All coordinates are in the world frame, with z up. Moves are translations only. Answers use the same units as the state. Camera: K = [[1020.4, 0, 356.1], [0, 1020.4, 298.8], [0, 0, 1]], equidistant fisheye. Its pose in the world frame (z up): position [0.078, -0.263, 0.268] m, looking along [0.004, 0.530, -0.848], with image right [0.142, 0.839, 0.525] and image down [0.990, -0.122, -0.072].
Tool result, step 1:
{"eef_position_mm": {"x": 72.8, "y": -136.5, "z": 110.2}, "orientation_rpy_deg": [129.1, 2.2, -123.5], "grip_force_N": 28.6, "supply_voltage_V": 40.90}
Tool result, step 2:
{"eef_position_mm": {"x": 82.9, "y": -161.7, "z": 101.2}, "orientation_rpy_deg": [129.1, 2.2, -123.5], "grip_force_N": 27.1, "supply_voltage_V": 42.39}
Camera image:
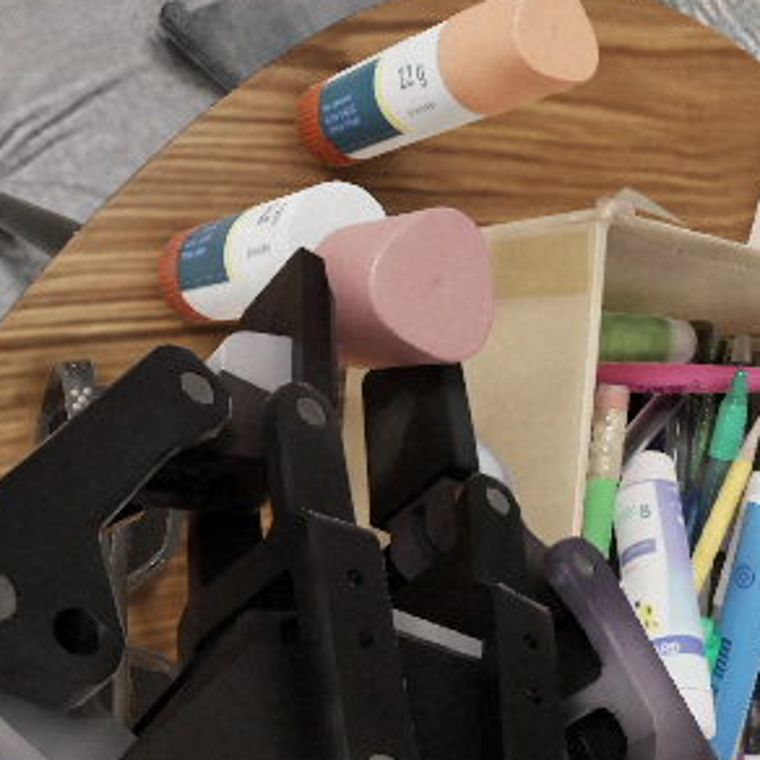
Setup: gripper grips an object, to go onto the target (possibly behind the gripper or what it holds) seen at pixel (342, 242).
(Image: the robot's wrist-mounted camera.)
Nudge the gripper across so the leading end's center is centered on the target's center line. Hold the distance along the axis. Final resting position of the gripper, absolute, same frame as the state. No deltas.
{"x": 70.7, "y": -149.4, "z": 101.2}
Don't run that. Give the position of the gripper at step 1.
{"x": 72.8, "y": -136.5, "z": 110.2}
